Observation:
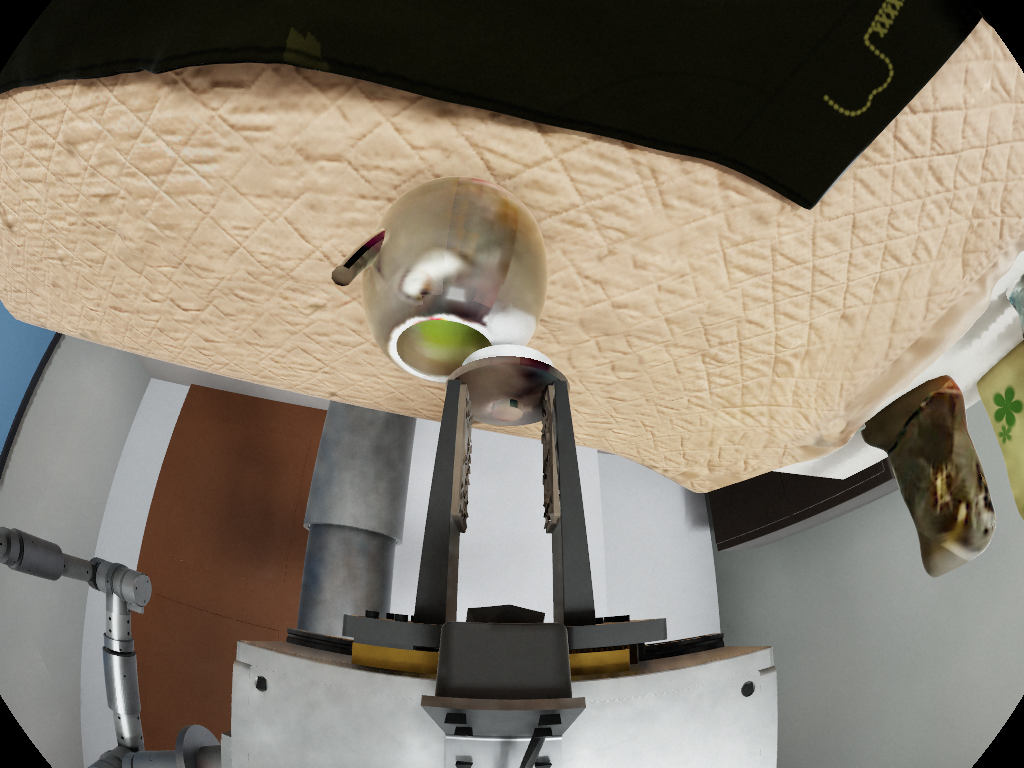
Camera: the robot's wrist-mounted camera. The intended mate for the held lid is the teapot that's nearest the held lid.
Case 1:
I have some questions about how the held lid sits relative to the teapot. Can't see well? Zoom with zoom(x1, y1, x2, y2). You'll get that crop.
zoom(350, 120, 720, 490)
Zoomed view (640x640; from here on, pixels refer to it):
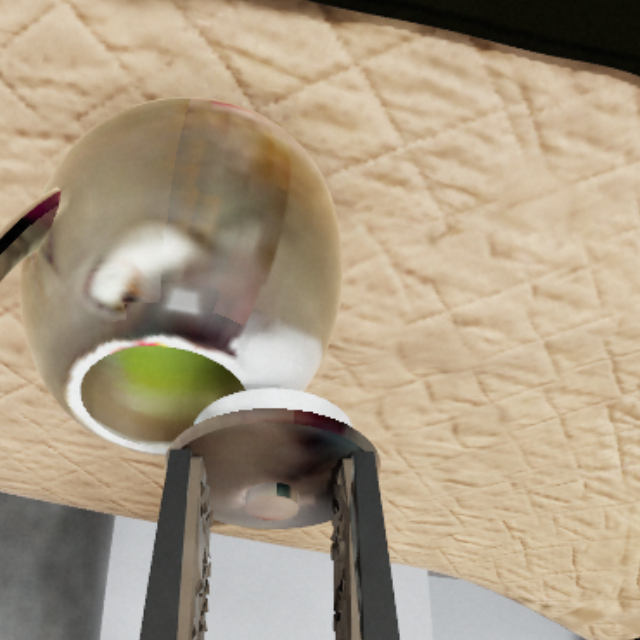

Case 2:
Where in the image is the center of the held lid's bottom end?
[273, 437]

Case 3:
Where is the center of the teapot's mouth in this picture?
[163, 402]

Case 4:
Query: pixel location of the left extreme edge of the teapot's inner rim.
[79, 396]

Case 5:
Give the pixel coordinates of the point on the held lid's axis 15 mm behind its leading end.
[272, 498]

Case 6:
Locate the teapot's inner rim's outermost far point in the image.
[165, 448]

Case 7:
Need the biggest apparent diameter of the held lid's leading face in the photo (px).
161 px

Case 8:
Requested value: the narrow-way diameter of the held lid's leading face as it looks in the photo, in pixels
90 px

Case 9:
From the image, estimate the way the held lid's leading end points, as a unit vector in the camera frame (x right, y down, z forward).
[0.01, -0.85, 0.53]

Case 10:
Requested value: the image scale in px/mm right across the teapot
4.3

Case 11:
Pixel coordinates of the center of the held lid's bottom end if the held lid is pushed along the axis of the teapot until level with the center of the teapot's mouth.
[273, 397]

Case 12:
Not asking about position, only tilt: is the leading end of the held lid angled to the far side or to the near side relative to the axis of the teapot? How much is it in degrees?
Near side, 0.4°

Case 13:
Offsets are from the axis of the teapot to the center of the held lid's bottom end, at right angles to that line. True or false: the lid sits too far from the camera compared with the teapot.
False
